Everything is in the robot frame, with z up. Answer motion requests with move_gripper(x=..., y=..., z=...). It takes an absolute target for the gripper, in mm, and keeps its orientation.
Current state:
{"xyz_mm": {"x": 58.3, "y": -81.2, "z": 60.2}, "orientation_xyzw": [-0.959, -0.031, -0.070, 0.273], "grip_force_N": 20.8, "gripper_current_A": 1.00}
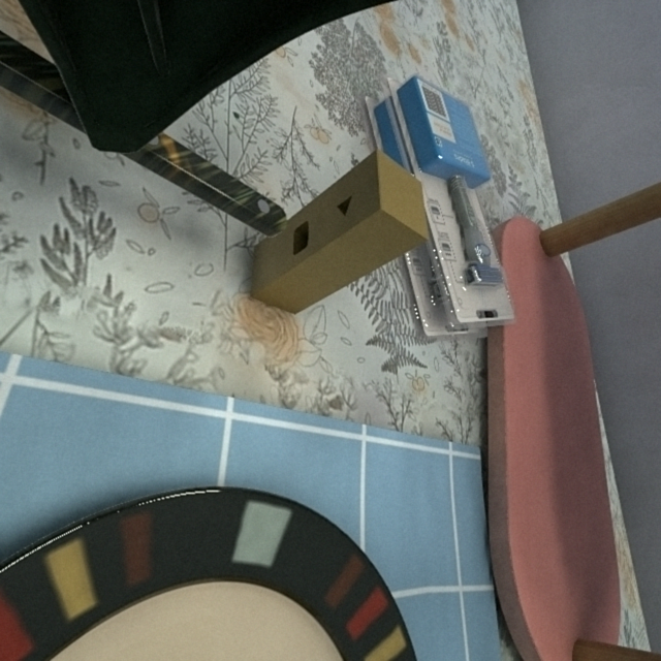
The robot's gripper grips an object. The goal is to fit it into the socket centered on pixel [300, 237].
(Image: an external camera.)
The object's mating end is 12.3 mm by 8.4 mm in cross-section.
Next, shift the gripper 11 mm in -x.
move_gripper(x=47.3, y=-81.2, z=60.2)
